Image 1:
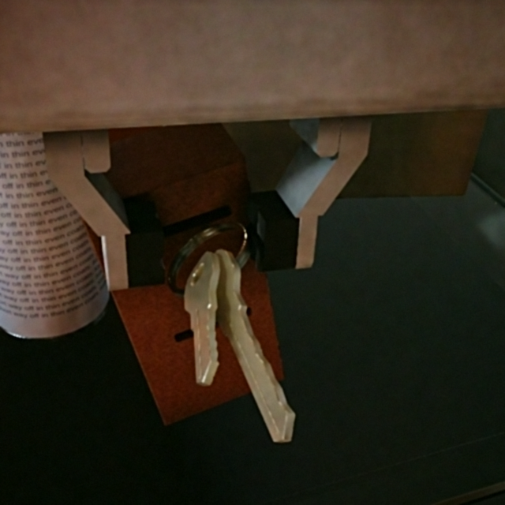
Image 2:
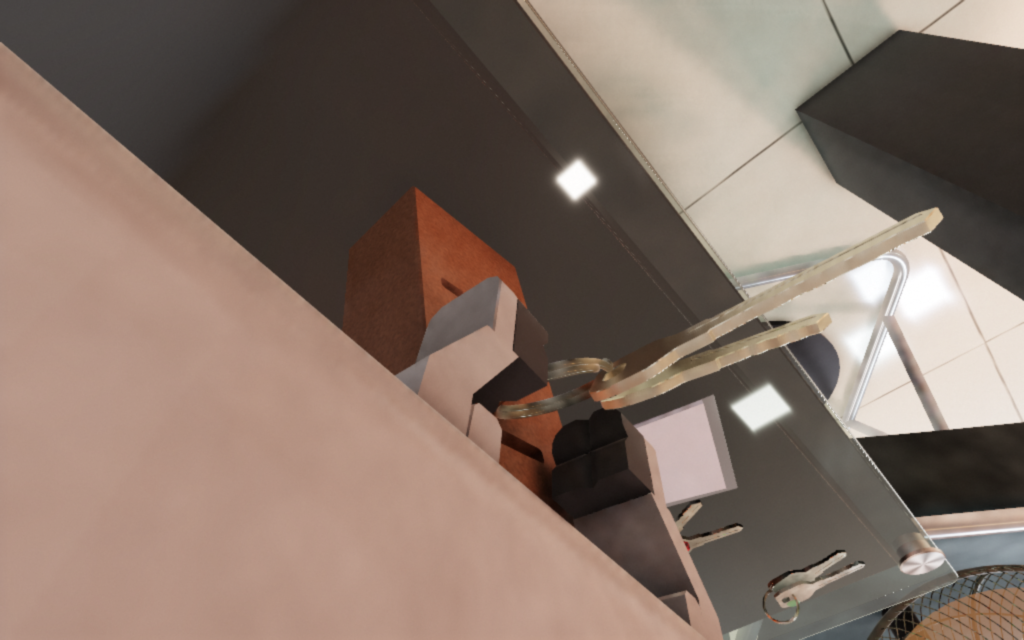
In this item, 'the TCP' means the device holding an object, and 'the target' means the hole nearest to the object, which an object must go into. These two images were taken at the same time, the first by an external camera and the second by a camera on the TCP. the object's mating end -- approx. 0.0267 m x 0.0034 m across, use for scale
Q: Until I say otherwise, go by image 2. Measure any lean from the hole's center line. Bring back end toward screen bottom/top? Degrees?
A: Toward screen top, 9°
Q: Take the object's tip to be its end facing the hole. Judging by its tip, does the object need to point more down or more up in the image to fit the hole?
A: down
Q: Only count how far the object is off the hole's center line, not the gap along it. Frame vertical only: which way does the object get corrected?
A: Toward the bottom
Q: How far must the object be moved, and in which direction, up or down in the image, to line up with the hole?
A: 4.7 mm down
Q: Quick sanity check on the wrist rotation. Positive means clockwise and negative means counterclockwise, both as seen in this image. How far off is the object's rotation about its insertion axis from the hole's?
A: -21°
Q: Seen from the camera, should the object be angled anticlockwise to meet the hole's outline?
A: No
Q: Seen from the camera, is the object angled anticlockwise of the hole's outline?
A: Yes
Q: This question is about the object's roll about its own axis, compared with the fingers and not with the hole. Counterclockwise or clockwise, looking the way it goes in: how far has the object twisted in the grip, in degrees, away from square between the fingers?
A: counterclockwise, 34 degrees
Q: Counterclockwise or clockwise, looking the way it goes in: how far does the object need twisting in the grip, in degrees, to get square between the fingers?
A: clockwise, 34 degrees
